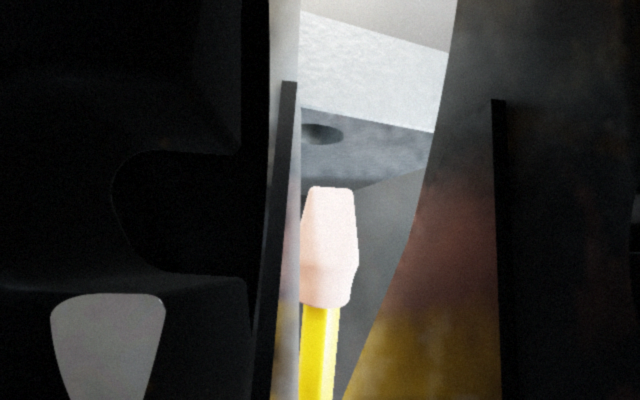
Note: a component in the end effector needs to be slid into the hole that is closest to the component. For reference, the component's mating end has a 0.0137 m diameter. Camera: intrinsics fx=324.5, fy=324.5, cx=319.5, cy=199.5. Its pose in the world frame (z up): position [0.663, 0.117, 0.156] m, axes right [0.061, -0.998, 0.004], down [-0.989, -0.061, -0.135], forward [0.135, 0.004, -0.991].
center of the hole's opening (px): [313, 135]
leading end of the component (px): [331, 187]
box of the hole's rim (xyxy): [282, 123, 344, 144]
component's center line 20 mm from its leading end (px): [323, 283]
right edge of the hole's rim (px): [344, 137]
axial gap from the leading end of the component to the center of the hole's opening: 13.5 mm
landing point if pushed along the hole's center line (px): [335, 124]
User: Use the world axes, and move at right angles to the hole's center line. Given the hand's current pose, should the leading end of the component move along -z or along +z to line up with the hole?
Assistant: -z
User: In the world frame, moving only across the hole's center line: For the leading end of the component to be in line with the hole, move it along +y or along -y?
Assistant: +y
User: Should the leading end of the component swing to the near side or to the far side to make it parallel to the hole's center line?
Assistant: far side
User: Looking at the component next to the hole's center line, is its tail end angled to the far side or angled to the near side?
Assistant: far side
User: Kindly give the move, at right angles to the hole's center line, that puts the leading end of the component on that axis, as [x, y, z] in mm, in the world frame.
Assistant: [0.0, 4.7, -7.9]
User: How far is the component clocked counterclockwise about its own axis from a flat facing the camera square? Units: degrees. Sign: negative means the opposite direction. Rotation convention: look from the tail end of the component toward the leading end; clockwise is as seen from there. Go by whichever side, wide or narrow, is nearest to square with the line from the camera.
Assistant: -20
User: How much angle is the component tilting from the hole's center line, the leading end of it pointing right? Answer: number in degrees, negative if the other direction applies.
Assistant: +1
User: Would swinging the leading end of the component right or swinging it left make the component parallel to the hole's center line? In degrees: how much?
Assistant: 1° left
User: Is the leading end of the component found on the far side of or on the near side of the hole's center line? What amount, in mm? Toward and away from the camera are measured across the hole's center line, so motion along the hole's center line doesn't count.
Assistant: 7.9 mm to the near side
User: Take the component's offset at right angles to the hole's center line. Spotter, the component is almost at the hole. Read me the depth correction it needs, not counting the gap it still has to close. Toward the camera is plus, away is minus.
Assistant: -7.9 mm
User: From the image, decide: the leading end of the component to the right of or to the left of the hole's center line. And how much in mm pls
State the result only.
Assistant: 4.6 mm right
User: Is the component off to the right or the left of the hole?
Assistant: It's off to the right.
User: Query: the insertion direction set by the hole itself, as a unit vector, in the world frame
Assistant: [1.00, 0.00, 0.00]
